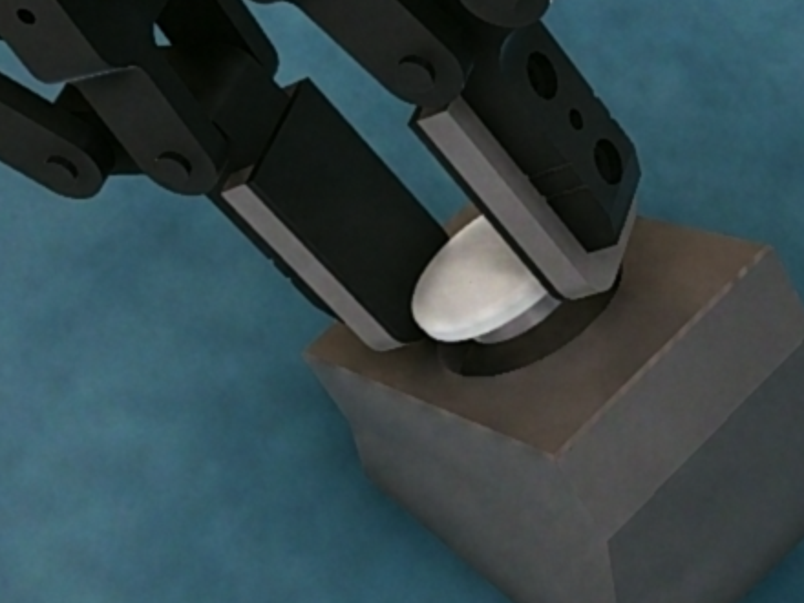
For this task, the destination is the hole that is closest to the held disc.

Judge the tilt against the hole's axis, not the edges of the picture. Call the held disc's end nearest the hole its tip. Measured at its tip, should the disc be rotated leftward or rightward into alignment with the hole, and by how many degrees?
Leftward, 5°

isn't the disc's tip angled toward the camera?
yes

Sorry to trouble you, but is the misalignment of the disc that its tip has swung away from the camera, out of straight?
No
